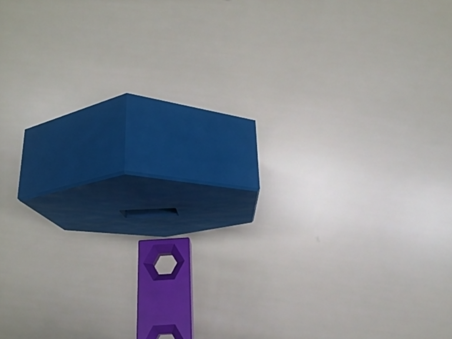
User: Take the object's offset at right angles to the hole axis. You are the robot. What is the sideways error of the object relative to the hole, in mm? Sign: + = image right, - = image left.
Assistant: +3.9 mm
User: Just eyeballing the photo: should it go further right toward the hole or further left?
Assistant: It should go further left.
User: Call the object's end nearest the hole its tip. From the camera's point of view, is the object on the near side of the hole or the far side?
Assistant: The near side.
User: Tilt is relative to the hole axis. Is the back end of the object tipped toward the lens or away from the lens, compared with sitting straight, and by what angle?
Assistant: Toward the lens, 4°
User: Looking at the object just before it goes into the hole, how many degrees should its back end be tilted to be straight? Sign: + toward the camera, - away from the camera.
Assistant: -4°
